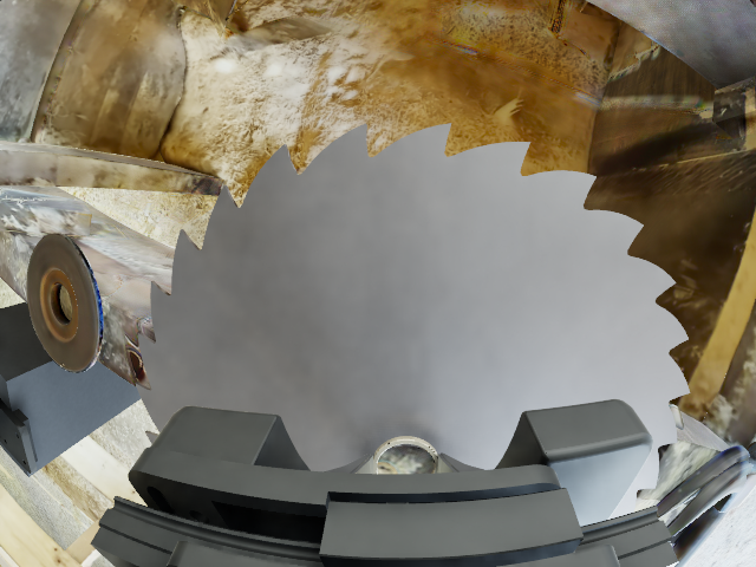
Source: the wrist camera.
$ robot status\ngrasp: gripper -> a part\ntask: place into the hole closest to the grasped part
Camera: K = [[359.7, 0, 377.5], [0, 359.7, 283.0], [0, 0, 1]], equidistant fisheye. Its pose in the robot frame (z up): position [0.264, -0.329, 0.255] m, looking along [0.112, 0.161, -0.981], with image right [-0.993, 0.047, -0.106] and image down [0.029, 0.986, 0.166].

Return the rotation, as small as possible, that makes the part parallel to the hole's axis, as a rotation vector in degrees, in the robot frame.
[-5, 2, 0]

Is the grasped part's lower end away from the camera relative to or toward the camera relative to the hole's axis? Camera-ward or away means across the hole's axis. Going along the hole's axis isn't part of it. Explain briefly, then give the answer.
Leading end at [405, 464], hole at [406, 470]
Gap along the axis ≈ 4.9 mm
Pushed straight in, it lands at [406, 457]
Its miss has a component of 12.9 px toward the camera
Scale that way ≈ 1.61 px/mm
Offset = 12.9 / 1.61 = 8.0 mm
So: toward

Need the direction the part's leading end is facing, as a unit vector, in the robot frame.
[0.04, 0.09, -1.00]

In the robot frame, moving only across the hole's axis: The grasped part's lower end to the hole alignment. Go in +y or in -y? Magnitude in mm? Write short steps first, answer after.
Move right ≈ 0.5 mm, along [-1.00, 0.06, 0.00]
Move away from the camera ≈ 8.0 mm, along [0.06, 1.00, 0.00]
y: 0.5 × 0.06 + 8.0 × 1.0 = 8.0 mm
So: +y, 8.0 mm

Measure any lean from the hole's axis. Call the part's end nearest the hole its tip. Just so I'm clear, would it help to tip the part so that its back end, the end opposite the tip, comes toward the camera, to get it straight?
No

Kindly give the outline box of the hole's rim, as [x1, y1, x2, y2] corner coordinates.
[374, 445, 438, 493]

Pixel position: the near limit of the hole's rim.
[408, 445]

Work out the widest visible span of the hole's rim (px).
64 px

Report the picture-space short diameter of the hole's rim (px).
47 px

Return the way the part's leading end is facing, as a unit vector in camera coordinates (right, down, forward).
[0.07, -0.07, 0.99]

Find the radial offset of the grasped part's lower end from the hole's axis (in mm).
8.0 mm

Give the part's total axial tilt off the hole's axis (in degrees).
6°
